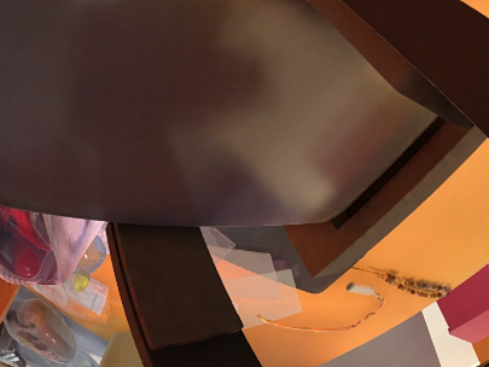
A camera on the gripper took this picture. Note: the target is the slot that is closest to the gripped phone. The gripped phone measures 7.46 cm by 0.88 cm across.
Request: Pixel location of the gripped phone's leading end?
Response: [383, 160]
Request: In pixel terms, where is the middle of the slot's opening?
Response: [386, 161]
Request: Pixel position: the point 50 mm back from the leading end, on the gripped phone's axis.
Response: [304, 145]
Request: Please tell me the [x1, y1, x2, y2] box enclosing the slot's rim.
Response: [321, 81, 463, 230]
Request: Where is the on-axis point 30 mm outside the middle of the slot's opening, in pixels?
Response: [346, 153]
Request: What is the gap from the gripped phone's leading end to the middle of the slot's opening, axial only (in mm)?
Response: 2.8 mm
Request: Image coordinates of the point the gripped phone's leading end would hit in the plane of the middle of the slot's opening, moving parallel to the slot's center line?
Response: [386, 161]
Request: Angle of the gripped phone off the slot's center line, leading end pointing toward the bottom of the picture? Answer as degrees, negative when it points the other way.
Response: -1
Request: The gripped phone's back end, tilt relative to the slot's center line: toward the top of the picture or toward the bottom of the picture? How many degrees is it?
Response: down, 1°
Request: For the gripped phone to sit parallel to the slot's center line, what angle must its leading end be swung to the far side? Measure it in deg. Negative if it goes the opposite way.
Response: -1
